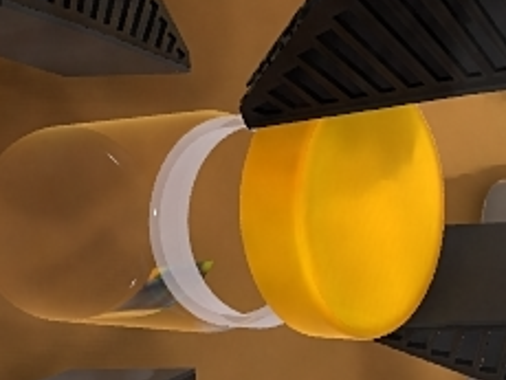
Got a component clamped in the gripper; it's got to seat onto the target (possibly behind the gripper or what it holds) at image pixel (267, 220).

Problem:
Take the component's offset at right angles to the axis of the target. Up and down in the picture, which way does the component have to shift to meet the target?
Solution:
Down

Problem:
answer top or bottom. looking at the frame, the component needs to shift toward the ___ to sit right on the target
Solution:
bottom

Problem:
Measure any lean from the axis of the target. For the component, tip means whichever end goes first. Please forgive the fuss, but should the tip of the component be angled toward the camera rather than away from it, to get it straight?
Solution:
No

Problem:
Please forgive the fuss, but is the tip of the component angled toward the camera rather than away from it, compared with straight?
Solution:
Yes

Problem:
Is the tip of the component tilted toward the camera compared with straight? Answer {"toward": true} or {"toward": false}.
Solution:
{"toward": true}
